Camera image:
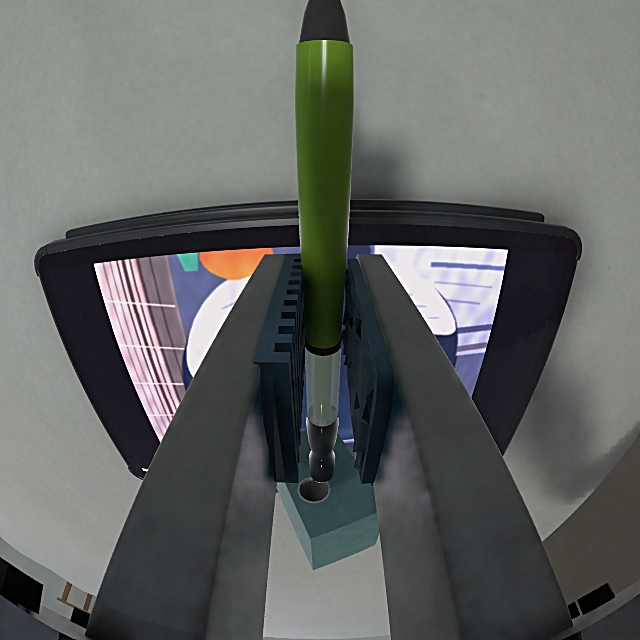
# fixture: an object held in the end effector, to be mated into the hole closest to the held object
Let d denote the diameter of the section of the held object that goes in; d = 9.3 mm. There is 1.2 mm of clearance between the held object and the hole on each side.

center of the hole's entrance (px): (313, 489)
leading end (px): (321, 473)
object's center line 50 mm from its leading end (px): (322, 393)
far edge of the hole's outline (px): (313, 477)
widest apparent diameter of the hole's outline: 29 px
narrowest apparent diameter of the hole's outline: 23 px
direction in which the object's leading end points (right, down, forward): [0.00, 0.80, 0.60]
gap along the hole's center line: 8.0 mm
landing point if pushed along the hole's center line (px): (321, 484)
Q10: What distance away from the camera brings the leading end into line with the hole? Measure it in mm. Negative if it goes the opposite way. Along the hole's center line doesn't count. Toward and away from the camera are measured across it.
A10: -2.6
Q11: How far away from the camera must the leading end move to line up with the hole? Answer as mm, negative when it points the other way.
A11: -2.6
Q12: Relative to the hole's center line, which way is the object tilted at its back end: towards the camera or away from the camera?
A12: towards
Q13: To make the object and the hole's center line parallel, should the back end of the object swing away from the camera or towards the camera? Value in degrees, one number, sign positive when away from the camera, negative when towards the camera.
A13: 8
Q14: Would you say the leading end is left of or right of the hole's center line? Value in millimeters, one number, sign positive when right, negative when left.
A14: 3.3
